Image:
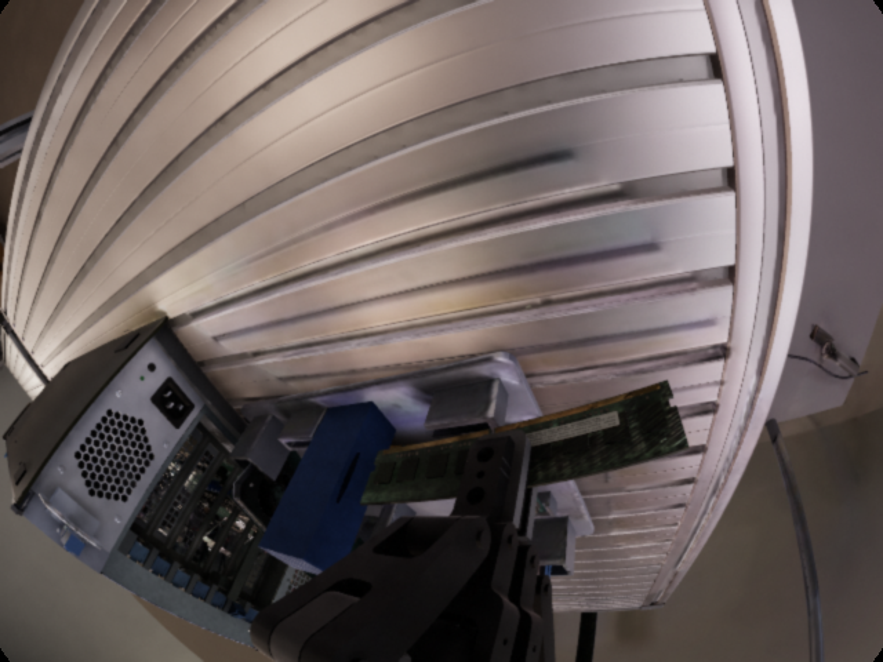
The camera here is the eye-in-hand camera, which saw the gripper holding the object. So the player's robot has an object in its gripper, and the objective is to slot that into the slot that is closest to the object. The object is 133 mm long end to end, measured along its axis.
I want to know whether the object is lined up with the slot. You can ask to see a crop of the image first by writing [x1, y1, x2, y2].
[220, 262, 620, 662]
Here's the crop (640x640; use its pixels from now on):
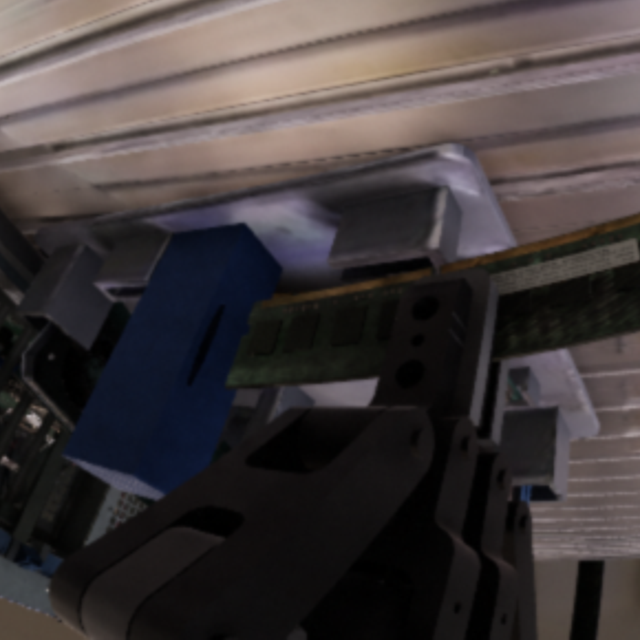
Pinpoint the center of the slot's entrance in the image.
(206, 342)
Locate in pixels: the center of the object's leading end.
(241, 344)
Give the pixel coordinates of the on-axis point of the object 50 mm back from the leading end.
(391, 323)
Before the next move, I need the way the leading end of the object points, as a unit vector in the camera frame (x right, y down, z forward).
[-0.85, 0.31, 0.43]
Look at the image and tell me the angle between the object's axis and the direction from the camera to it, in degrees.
48°
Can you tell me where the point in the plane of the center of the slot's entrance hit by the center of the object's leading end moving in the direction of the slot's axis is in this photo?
(206, 343)
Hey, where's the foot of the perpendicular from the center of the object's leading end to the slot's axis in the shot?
(241, 342)
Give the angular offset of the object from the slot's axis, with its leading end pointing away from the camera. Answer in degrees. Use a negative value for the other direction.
2
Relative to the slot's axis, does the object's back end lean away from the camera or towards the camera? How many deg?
towards, 2°
